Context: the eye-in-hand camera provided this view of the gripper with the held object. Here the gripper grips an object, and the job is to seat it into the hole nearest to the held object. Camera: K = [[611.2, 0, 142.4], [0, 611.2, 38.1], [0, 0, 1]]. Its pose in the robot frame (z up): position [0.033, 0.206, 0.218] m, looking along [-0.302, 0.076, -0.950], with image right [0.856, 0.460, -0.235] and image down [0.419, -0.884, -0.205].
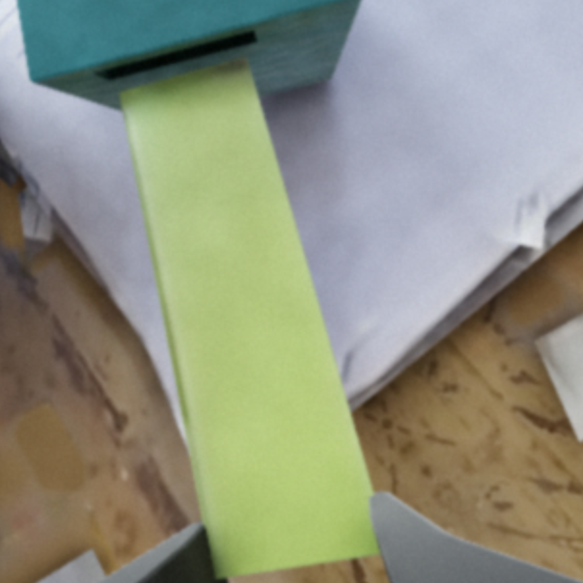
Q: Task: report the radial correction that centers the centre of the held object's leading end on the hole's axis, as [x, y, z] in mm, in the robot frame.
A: [-0.1, -0.1, 2.1]
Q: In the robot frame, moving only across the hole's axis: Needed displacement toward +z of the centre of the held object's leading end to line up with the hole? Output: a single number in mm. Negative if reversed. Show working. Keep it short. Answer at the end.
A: Move to the right ≈ -0.5 mm, along [0.75, 0.64, -0.14]
Move further from the camera ≈ -2.0 mm, along [-0.10, -0.09, -0.99]
z: -0.5 × -0.14 + -2.0 × -0.99 = 2.0 mm
Answer: 2.0
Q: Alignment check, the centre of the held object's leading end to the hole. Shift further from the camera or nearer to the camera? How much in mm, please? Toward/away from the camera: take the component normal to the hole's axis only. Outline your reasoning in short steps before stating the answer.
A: Leading end at (183, 78), hole at (176, 57)
Gap along the axis ≈ 4.0 mm
Pushed straight in, it lands at (179, 58)
Its miss has a component of 2.2 px further from the camera
Scale that way ≈ 1.09 px/mm
Offset = 2.2 / 1.09 = 2.0 mm
Answer: Nearer, 2.0 mm
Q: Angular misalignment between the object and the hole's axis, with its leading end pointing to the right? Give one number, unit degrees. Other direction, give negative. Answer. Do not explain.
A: -1
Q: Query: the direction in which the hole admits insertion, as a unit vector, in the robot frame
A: [-0.65, 0.76, 0.00]
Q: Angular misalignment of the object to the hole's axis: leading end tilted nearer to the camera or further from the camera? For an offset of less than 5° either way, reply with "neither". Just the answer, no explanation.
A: Further
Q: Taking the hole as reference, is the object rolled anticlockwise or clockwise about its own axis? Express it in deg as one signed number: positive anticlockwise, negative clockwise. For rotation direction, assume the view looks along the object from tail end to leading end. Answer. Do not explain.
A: -2
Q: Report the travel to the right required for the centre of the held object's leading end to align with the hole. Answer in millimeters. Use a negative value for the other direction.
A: -0.5
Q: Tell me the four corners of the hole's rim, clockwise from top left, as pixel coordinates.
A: (92, 73), (254, 30), (257, 41), (108, 80)
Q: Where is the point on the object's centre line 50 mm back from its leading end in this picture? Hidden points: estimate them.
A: (252, 362)
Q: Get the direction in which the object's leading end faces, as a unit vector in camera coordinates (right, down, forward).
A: [-0.20, -0.90, 0.40]
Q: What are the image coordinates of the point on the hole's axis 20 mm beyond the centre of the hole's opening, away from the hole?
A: (200, 160)
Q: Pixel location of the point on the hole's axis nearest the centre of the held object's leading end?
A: (180, 76)
